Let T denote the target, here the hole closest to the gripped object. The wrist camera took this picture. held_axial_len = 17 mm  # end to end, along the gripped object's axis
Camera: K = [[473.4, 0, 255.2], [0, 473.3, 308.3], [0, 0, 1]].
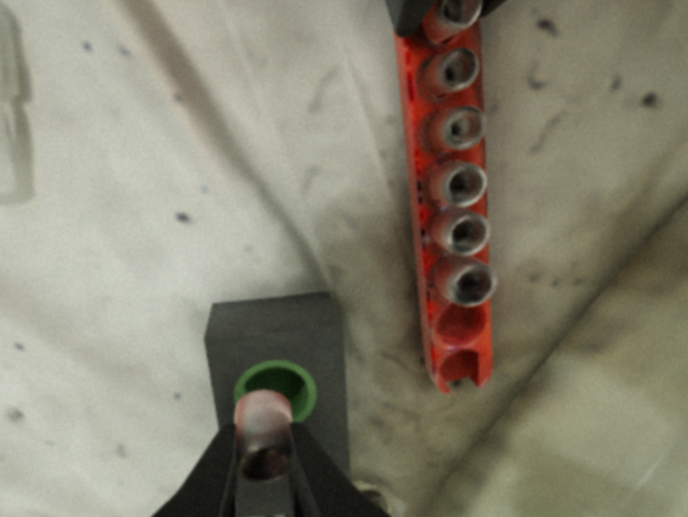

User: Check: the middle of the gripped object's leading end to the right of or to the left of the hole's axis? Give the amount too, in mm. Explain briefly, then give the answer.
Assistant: Leading end at (263, 410), hole at (275, 396)
Gap along the axis ≈ 10.3 mm
Pushed straight in, it lands at (262, 389)
Its miss has a component of 12.2 px to the left
Scale that way ≈ 3.69 px/mm
Offset = 12.2 / 3.69 = 3.3 mm
So: left, 3.3 mm
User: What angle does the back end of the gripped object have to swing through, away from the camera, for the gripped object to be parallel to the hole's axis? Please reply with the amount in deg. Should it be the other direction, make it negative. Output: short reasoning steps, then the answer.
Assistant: If it were straight, the gripped object would be seen about 32° from end-on
It's seen about 45° from end-on
Its back end leans 45 - 32 = 13° further from the camera, so its leading end points nearer to the camera
So: -13
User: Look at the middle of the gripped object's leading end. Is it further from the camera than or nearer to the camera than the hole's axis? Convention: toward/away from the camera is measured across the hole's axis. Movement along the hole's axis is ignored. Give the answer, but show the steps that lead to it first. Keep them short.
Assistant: Leading end at (263, 410), hole at (275, 396)
Gap along the axis ≈ 10.3 mm
Pushed straight in, it lands at (262, 389)
Its miss has a component of 7.5 px nearer to the camera
Scale that way ≈ 3.23 px/mm
Offset = 7.5 / 3.23 = 2.3 mm
So: nearer
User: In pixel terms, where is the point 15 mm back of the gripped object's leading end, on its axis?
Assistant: (264, 458)
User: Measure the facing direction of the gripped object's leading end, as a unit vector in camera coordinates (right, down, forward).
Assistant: [-0.01, -0.54, 0.84]
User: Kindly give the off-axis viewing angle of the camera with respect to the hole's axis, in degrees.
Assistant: 31 degrees
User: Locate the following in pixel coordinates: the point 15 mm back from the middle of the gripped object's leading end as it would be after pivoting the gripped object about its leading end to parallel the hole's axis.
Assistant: (264, 447)
